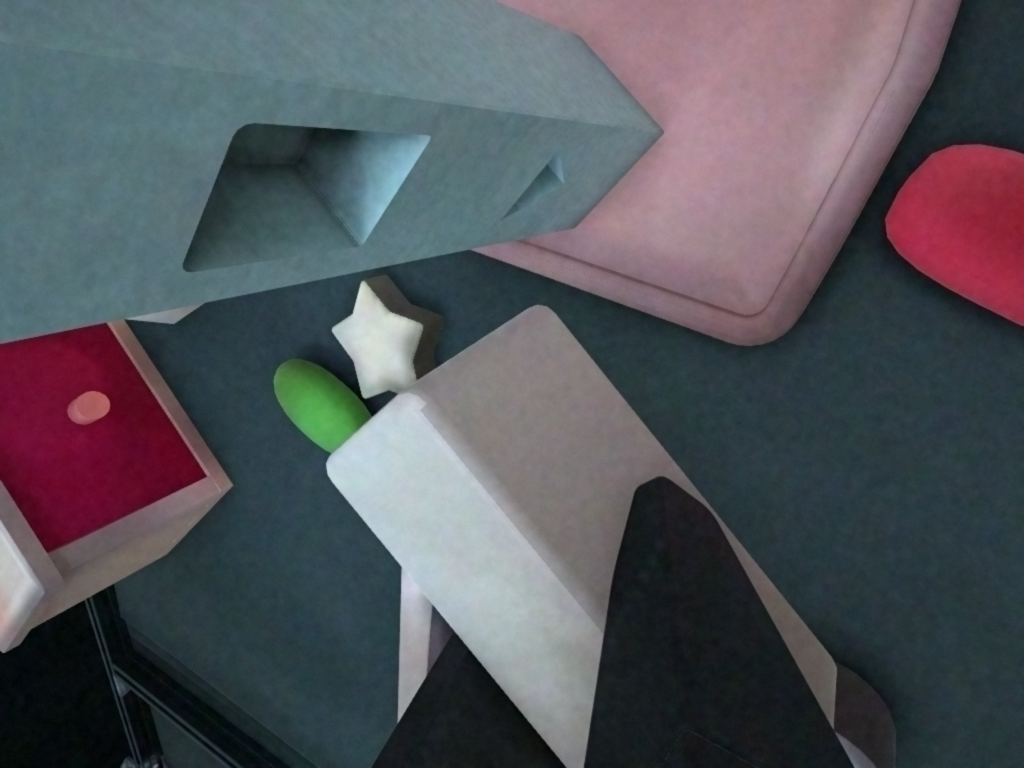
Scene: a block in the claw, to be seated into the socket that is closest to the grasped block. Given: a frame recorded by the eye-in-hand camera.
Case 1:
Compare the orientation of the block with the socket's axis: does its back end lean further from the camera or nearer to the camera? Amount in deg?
further, 7°
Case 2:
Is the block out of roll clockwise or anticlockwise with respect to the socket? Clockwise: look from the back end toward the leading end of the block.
anticlockwise
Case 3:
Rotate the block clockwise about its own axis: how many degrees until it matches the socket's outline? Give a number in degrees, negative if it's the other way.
3
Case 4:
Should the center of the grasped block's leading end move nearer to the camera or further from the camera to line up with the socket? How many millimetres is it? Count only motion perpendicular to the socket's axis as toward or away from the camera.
nearer, 0.7 mm
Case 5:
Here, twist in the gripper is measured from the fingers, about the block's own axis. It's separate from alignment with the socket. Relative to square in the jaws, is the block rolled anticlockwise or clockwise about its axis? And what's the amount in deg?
clockwise, 1°
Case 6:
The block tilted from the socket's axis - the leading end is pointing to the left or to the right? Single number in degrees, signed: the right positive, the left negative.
-1
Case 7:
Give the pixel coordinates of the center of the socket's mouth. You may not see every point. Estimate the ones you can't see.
[315, 199]
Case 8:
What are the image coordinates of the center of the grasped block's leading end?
[435, 374]
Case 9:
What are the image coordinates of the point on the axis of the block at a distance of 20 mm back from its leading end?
[525, 487]
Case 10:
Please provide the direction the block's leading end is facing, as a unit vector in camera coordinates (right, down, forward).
[-0.62, -0.78, -0.02]
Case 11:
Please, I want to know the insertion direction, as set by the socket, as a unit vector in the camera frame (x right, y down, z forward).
[-0.62, -0.78, 0.11]
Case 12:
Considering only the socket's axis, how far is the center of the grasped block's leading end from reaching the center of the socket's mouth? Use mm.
30.3 mm
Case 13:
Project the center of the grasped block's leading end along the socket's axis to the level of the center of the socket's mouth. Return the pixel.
[306, 209]
